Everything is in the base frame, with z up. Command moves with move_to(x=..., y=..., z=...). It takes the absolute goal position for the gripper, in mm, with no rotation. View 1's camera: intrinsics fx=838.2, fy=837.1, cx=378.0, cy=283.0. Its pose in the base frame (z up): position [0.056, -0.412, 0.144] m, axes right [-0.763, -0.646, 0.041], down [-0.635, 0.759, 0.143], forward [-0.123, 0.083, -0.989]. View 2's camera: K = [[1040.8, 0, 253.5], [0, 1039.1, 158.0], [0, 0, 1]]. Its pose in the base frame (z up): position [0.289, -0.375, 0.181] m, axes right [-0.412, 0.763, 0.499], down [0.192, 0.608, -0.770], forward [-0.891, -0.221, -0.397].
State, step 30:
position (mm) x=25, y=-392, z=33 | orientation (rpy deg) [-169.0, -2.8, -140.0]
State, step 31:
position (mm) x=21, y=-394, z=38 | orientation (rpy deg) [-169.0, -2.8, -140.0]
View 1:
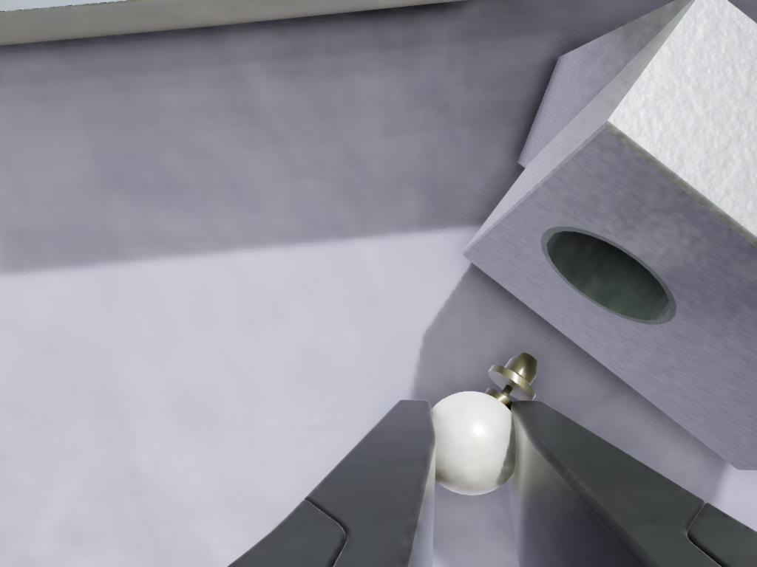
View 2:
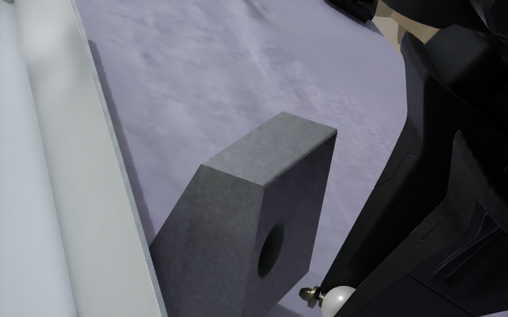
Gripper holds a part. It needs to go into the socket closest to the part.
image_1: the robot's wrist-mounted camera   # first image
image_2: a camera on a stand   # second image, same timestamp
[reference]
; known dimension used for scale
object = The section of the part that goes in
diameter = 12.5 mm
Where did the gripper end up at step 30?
x=25, y=-392, z=33
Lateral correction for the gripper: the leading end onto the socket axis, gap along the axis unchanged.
move_to(x=22, y=-397, z=47)
